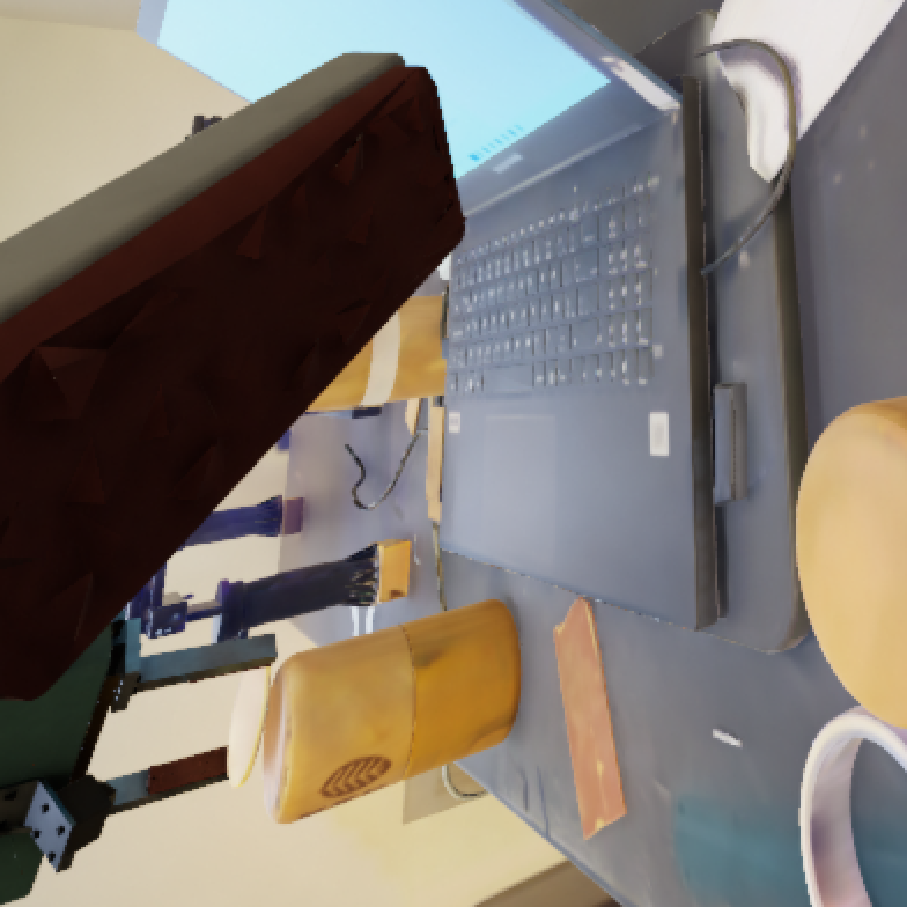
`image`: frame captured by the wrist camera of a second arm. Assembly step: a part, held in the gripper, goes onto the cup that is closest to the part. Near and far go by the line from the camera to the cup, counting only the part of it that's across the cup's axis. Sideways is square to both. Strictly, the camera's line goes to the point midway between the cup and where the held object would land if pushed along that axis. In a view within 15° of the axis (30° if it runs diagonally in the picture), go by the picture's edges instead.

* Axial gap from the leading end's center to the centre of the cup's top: 8.8 mm
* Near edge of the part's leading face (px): (268, 706)
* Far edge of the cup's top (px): (262, 744)
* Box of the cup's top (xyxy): [261, 668, 285, 818]
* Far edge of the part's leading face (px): (237, 716)
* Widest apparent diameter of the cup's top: 150 px
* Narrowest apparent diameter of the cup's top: 22 px
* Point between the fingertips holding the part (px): (252, 705)
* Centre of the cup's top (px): (273, 741)
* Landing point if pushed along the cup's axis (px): (270, 706)

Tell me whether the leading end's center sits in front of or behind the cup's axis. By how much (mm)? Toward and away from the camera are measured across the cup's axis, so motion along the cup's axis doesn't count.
Can't tell exactly from this view: somewhere between 4.0 mm behind and 34.0 mm behind. A closer look or another angle would help.

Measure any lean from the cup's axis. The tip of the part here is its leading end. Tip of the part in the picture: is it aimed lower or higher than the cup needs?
lower

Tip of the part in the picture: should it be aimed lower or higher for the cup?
higher
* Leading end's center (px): (252, 711)

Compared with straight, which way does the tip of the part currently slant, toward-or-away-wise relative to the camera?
Away from the camera

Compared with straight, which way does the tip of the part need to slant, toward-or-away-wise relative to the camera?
Toward the camera
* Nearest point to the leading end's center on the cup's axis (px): (254, 747)
